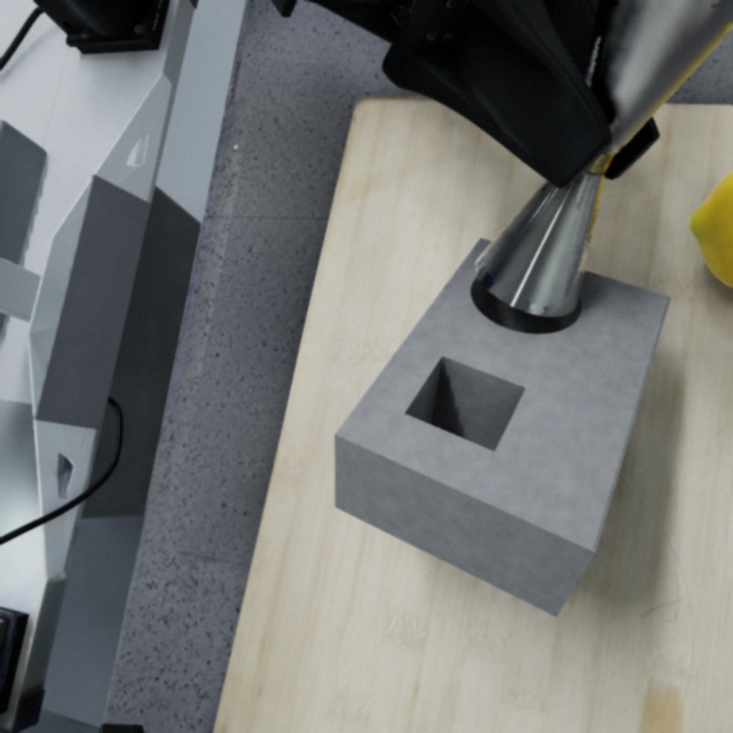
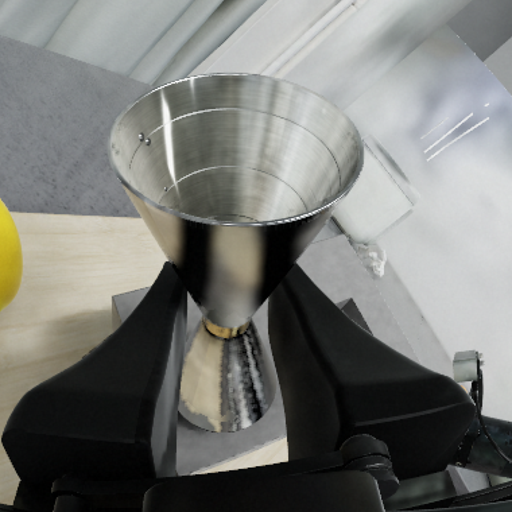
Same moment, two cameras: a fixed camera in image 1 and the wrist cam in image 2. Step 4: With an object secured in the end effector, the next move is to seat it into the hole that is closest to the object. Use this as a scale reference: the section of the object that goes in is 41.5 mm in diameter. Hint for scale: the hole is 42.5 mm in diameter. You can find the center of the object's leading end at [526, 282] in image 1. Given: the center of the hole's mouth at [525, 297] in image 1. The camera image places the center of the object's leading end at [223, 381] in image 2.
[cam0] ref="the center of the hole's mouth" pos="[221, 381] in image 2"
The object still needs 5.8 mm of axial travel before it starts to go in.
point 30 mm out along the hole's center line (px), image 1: [544, 230]
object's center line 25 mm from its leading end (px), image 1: [554, 225]
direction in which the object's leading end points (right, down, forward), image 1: [-0.23, 0.71, 0.66]
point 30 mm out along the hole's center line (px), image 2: [239, 355]
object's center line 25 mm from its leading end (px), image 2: [224, 353]
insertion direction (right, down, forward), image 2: [-0.16, 0.59, 0.79]
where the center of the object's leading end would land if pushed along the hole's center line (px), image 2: [219, 385]
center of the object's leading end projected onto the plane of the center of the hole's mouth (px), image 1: [523, 294]
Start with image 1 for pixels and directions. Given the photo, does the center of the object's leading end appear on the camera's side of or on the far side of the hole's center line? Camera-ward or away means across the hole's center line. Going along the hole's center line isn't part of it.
far side
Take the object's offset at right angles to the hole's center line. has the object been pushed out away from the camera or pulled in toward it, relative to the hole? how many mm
pushed out away from the camera, 1 mm
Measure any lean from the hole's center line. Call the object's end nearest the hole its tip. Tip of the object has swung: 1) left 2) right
1
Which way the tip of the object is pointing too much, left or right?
It points too much to the left.
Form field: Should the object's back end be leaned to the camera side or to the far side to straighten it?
The back end should be leaned 6° to the camera side.
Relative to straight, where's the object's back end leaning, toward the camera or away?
It's leaning away from the camera.
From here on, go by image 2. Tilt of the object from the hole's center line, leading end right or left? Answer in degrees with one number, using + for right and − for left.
10
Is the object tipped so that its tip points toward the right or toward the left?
Its tip points toward the right.
